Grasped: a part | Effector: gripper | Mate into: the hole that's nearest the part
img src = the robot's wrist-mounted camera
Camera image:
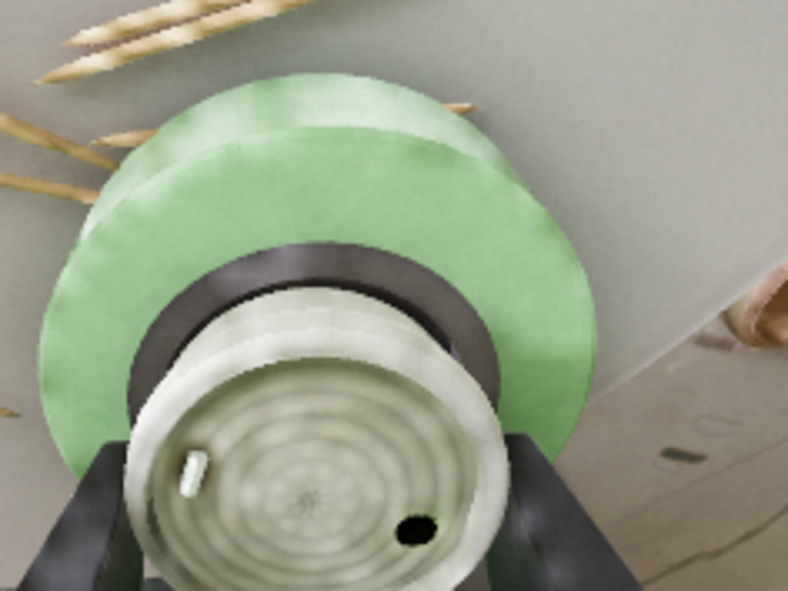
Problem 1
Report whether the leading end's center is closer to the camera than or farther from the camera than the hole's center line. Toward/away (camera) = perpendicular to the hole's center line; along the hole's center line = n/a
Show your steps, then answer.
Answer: Leading end at (308, 433), hole at (310, 418)
Gap along the axis ≈ 9.2 mm
Pushed straight in, it lands at (305, 397)
Its miss has a component of 21.0 px closer to the camera
Scale that way ≈ 4.66 px/mm
Offset = 21.0 / 4.66 = 4.5 mm
=> Closer
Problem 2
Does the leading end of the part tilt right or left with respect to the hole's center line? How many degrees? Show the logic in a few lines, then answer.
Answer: Leading end at (308, 433)
20 mm back along its center line: (313, 511)
If it were straight, that would be at (315, 528)
The difference has a component of 0.5 px left
At about 7.51 px/mm, that's 0.5 / 7.51 = 0.1 mm
Its rear end leans asin(0.1 / 20) = 0° that way
=> 0°
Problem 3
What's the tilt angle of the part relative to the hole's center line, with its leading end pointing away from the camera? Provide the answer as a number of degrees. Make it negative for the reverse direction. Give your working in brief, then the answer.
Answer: If it were straight, the part would be seen about 40° from end-on
It's seen about 31° from end-on
Its rear end leans 40 - 31 = 9° closer to the camera, so its leading end points farther from the camera
=> 9
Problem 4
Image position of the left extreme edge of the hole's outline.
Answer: (162, 430)
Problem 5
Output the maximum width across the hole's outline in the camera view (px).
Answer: 307 px
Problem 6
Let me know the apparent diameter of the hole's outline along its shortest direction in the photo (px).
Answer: 240 px
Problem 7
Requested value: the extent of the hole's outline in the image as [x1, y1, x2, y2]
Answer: [160, 278, 464, 519]
